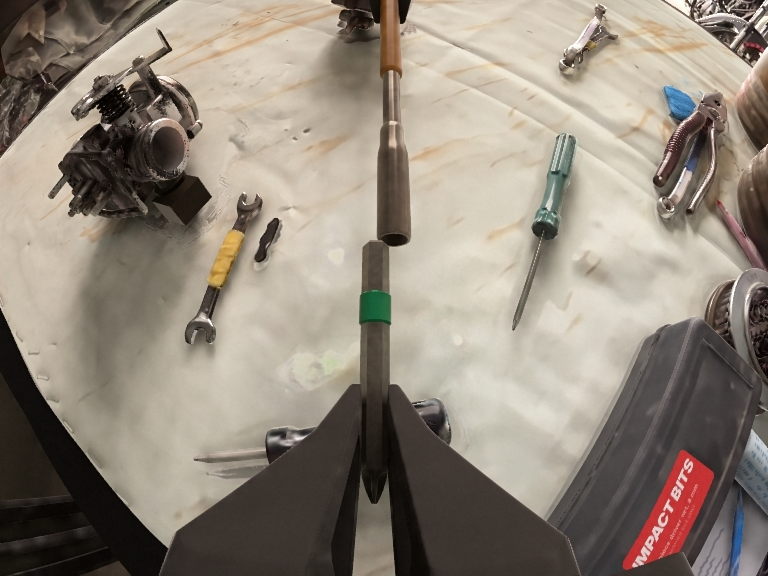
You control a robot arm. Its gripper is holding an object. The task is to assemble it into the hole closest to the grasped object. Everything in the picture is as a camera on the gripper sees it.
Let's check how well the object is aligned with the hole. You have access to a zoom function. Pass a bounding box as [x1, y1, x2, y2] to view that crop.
[310, 200, 430, 320]
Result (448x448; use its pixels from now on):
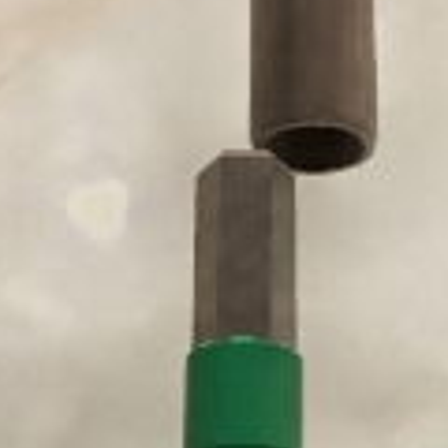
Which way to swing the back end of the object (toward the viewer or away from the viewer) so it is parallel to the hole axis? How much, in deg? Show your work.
If it were straight, the object would be seen about 64° from end-on
It's seen about 62° from end-on
Its back end leans 64 - 62 = 2° toward the viewer, so its leading end points away from the viewer
Answer: Away, 2 deg
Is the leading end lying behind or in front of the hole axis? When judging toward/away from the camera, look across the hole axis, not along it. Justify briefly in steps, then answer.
Leading end at (246, 168), hole at (314, 149)
Gap along the axis ≈ 3.0 mm
Pushed straight in, it lands at (246, 139)
Its miss has a component of 9.8 px toward the viewer
Scale that way ≈ 4.77 px/mm
Offset = 9.8 / 4.77 = 2.1 mm
Answer: In front
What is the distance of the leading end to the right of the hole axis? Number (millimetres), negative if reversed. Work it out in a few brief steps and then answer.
Leading end at (246, 168), hole at (314, 149)
Gap along the axis ≈ 3.0 mm
Pushed straight in, it lands at (246, 139)
Its miss has a component of 67.8 px to the left
Scale that way ≈ 10.69 px/mm
Offset = 67.8 / 10.69 = 6.3 mm
Answer: -6.3
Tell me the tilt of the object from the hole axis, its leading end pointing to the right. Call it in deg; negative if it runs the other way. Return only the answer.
0
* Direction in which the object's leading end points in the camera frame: [0.00, -0.93, 0.37]
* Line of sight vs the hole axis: 64 deg
